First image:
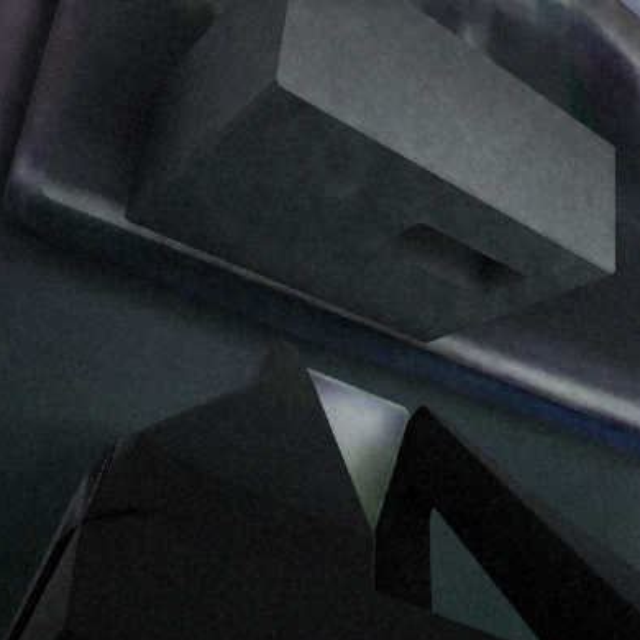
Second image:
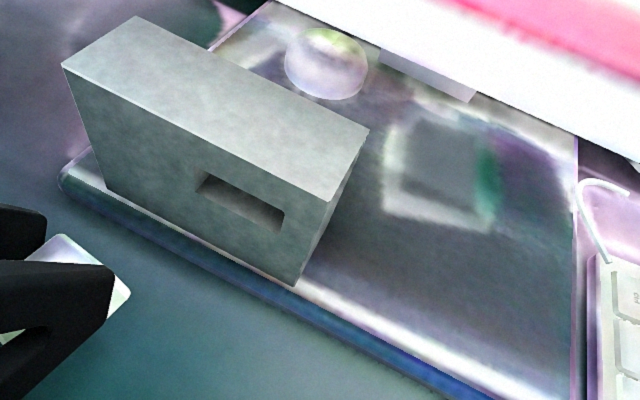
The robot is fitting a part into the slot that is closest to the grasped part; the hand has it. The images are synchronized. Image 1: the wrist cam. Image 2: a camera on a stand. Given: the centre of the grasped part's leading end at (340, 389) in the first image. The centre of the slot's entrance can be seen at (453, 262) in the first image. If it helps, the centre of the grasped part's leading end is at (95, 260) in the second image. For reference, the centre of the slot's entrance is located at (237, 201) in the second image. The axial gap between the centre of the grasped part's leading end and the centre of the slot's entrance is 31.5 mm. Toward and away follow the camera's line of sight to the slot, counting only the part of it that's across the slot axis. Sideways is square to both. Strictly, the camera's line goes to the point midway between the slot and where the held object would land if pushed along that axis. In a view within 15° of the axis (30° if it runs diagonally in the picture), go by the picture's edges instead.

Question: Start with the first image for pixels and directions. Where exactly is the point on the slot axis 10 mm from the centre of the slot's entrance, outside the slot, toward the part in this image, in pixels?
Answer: (450, 309)
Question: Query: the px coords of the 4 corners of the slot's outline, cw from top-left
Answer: (375, 245), (420, 221), (528, 277), (481, 296)
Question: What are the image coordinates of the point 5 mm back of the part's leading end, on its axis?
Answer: (331, 415)
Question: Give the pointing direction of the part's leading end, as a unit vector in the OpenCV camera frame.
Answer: [0.29, -0.89, 0.35]
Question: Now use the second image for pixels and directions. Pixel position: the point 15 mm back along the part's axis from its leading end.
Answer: (40, 308)
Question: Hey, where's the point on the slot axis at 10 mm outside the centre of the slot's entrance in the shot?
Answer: (217, 227)
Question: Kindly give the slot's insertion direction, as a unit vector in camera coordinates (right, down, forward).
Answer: [0.41, -0.70, 0.59]
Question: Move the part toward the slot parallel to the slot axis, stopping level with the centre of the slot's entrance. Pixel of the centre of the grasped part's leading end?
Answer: (175, 175)
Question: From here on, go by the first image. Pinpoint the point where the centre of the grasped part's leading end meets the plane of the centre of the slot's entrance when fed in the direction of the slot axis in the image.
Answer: (358, 226)
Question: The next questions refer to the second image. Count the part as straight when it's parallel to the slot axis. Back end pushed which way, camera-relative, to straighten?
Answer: Toward the camera.
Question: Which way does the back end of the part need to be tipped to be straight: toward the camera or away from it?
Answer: The back end needs to be tipped toward the camera.
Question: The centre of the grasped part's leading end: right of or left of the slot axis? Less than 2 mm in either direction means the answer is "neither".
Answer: left
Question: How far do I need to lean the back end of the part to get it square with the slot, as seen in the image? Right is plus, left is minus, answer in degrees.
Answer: 8°
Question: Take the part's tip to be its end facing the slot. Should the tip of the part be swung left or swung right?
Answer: It should be swung left.
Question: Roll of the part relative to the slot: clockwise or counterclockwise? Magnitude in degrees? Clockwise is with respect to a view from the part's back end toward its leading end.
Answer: 21° counterclockwise
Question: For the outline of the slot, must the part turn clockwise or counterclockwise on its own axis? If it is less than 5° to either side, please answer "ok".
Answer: clockwise
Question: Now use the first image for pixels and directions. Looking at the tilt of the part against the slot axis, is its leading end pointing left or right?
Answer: right
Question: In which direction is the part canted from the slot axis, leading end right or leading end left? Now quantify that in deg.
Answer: 12° right
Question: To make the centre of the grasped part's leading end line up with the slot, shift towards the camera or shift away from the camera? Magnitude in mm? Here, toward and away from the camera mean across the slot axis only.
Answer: 10 mm away
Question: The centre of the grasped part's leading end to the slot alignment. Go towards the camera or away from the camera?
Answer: away
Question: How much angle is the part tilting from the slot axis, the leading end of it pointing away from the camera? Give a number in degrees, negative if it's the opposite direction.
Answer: +2
